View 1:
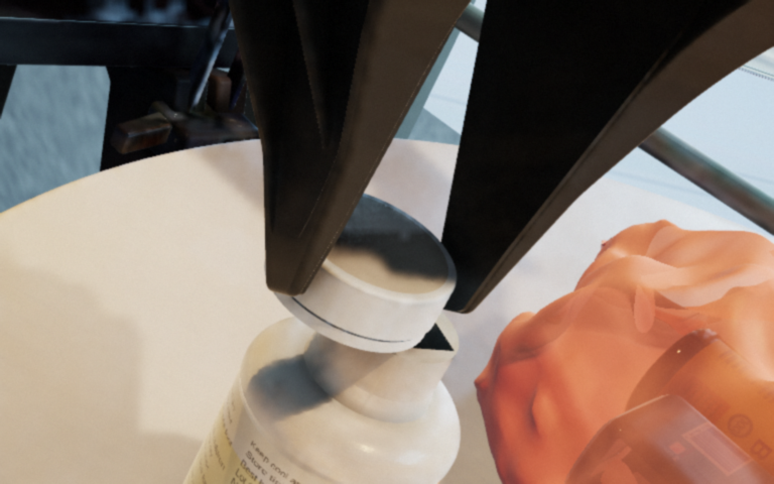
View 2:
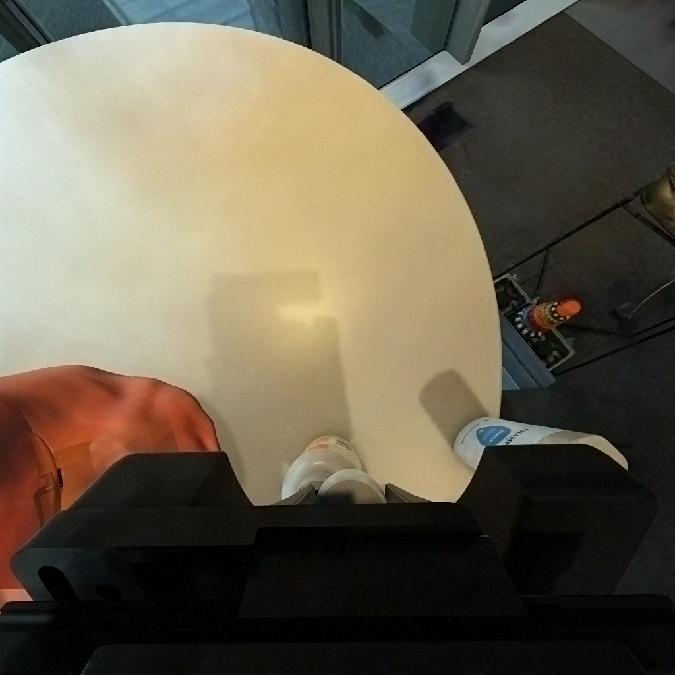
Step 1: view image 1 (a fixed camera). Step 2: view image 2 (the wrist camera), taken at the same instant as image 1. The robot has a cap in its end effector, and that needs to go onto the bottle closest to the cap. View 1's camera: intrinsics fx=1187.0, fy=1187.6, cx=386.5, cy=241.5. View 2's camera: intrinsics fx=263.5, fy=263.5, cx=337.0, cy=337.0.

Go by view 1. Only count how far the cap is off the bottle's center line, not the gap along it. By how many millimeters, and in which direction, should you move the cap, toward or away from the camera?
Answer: 16.2 mm away from the camera
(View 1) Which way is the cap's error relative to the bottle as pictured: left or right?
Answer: Left
